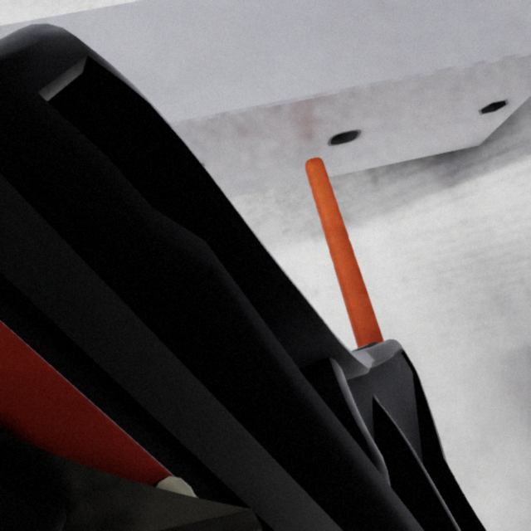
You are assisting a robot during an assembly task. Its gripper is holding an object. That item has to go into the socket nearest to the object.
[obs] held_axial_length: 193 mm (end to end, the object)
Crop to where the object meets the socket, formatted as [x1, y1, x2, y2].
[200, 90, 400, 290]
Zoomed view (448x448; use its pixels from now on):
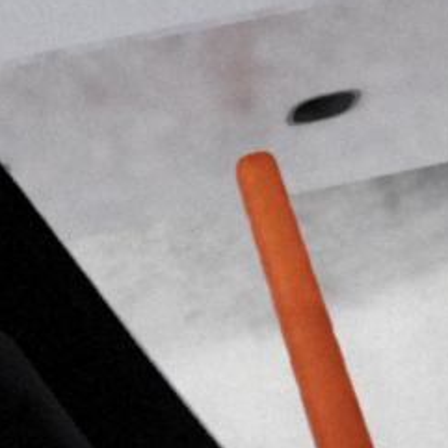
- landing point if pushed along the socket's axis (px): [243, 123]
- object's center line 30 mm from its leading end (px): [329, 401]
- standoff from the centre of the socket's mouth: 4 mm

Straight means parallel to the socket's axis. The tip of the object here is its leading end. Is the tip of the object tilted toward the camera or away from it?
away

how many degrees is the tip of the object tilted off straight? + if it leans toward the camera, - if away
-7°
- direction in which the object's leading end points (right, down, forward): [-0.25, -0.92, 0.29]
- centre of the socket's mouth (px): [323, 107]
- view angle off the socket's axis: 71°

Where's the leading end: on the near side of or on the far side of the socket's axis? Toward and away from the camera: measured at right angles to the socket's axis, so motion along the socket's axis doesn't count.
near side

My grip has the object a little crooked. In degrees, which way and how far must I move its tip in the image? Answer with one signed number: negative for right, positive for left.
-3°

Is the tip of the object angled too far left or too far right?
Too far left
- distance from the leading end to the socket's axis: 10 mm
